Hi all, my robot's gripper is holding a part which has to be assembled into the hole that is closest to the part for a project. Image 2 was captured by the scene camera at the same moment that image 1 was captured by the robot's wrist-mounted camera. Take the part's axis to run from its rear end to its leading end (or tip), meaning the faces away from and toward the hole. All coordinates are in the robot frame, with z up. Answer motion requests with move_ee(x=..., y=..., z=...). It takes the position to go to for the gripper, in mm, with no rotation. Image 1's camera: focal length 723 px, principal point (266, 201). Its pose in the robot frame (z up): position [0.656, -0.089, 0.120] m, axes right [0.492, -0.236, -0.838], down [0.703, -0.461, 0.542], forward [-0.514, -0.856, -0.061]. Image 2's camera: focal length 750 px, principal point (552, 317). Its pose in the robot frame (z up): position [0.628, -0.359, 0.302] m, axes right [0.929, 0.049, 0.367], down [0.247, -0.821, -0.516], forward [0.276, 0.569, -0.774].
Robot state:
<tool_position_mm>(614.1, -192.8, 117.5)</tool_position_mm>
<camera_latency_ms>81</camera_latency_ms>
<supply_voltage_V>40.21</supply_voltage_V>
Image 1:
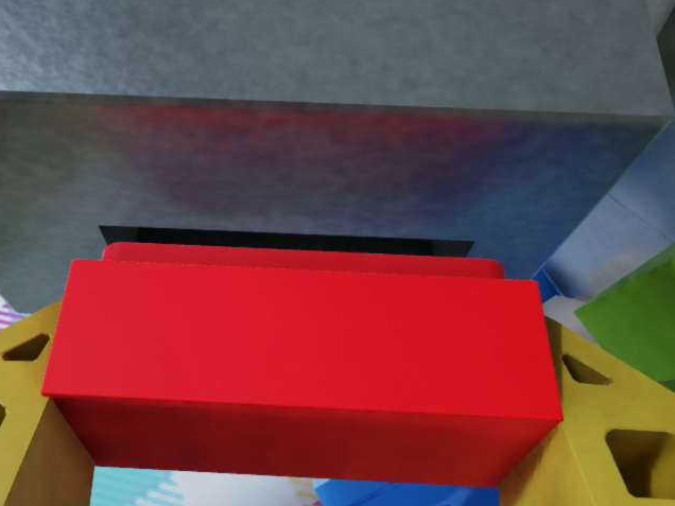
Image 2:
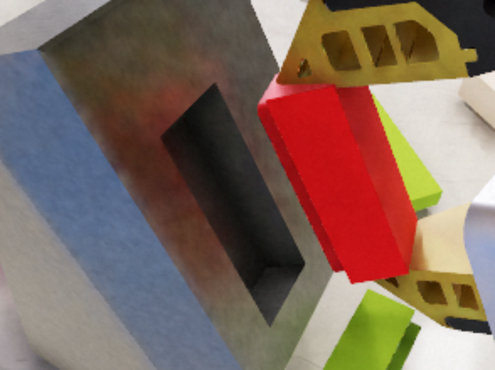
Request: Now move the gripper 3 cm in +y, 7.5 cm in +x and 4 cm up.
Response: move_ee(x=689.1, y=-162.8, z=157.5)
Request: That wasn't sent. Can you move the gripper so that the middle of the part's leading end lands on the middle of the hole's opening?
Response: move_ee(x=600.2, y=-211.2, z=116.8)
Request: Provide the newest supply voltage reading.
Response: 40.21 V
